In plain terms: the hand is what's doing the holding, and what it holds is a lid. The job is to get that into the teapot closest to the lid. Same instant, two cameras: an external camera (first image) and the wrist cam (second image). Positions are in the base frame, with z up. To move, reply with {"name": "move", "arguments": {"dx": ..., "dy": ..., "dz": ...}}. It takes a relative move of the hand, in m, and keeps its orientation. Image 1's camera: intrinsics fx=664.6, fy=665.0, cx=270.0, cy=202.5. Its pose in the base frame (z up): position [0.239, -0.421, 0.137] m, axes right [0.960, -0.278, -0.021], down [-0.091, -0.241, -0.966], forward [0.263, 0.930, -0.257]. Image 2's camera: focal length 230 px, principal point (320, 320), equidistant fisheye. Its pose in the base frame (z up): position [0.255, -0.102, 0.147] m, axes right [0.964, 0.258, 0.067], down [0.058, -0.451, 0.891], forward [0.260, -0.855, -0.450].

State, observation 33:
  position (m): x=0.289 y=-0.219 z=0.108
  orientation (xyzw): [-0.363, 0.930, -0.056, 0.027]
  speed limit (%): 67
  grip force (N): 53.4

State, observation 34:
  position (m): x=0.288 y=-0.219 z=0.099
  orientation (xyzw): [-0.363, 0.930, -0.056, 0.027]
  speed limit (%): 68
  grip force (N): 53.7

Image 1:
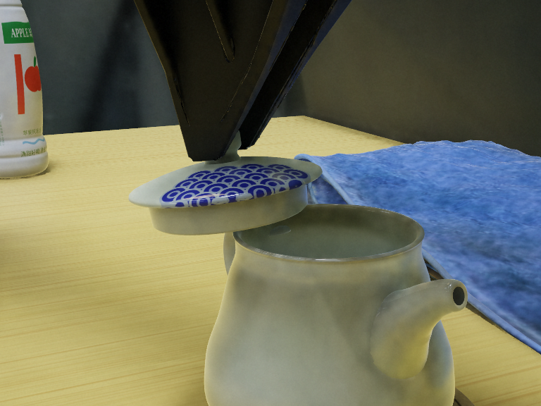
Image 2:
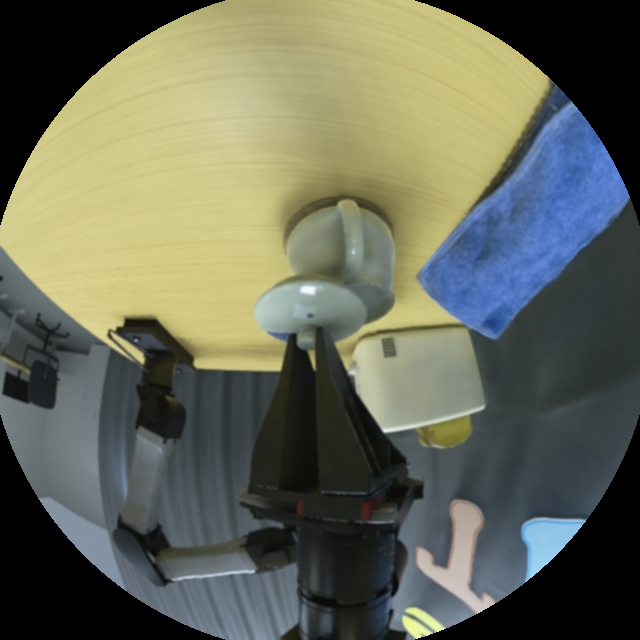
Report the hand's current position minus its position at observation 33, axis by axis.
x=-0.001 y=0.000 z=-0.009
